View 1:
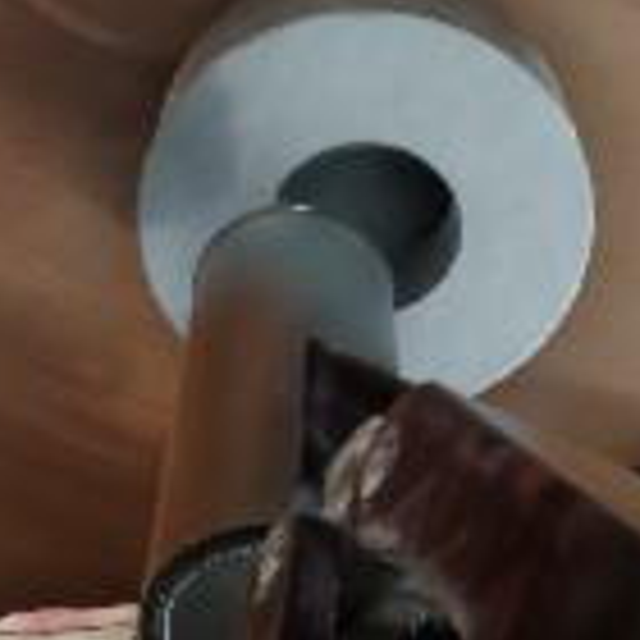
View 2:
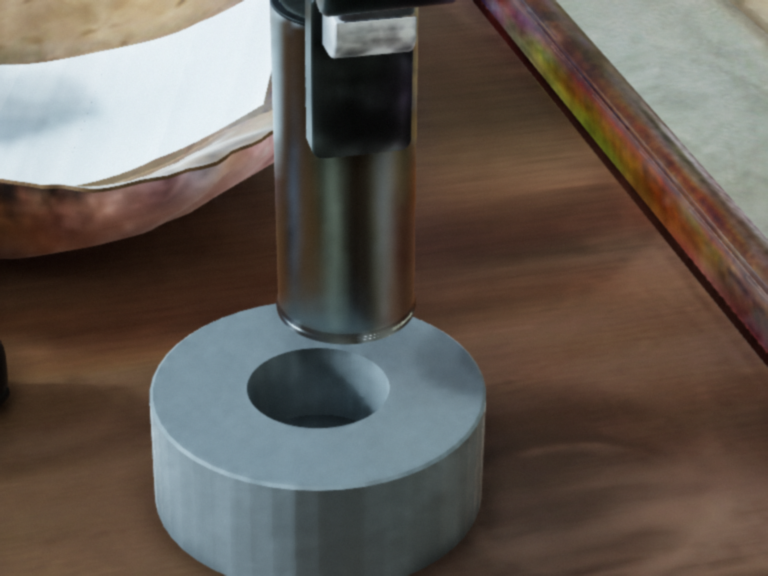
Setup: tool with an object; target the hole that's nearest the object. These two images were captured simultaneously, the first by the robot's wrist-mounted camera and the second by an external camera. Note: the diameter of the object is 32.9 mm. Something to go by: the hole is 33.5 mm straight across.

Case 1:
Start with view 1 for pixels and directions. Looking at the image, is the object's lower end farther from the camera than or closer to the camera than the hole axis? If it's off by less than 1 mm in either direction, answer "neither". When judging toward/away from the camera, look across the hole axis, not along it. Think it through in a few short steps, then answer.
View 1: leading end at [293, 293], hole at [364, 232]
View 2: leading end at [346, 305], hole at [318, 386]
Let g be the gap along the axis, d the offset away from view 1's camera, and s the offset to the right in view 1
s ≈ -11.3 mm
In view 1 it looks 10.0 mm out along the axis: 0.46 g + 0.89 d + 0.05 s = 10.0
In view 2 it looks 19.2 mm out along the axis: 0.83 g + 0.44 d - 0.35 s = 19.2
Solving: g = 16.6 mm, d = 3.3 mm
Answer: Farther
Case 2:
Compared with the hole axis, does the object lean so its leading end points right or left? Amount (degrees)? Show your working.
Leading end at [293, 293]
20 mm back along its center line: [291, 358]
If it were straight, that would be at [287, 360]
The difference has a component of 4.0 px right
At about 6.73 px/mm, that's 4.0 / 6.73 = 0.6 mm
Its back end leans asin(0.6 / 20) = 2° that way, so its leading end points left
Answer: Left, 2°
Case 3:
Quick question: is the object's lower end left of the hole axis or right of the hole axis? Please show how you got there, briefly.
Leading end at [293, 293], hole at [364, 232]
Gap along the axis ≈ 16.6 mm
Pushed straight in, it lands at [298, 246]
Its miss has a component of 65.6 px left
Scale that way ≈ 5.82 px/mm
Offset = 65.6 / 5.82 = 11.3 mm
Answer: Left
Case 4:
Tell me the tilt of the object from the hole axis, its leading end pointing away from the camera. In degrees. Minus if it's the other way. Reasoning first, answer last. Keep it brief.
If it were straight, the object would be seen about 30° from end-on
It's seen about 29° from end-on
Its back end leans 30 - 29 = 1° closer to the camera, so its leading end points farther from the camera
Answer: 1
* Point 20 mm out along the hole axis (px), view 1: [364, 290]
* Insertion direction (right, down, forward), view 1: [0.03, -0.40, 0.92]
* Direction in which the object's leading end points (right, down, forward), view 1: [0.00, -0.38, 0.93]
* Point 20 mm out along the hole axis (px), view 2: [317, 315]
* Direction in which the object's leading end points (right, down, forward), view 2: [0.00, 0.83, 0.55]
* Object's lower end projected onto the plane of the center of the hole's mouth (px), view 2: [346, 364]
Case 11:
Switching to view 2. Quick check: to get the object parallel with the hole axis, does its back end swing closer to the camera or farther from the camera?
Farther
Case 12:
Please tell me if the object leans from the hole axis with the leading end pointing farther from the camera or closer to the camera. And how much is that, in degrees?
Farther, 2°
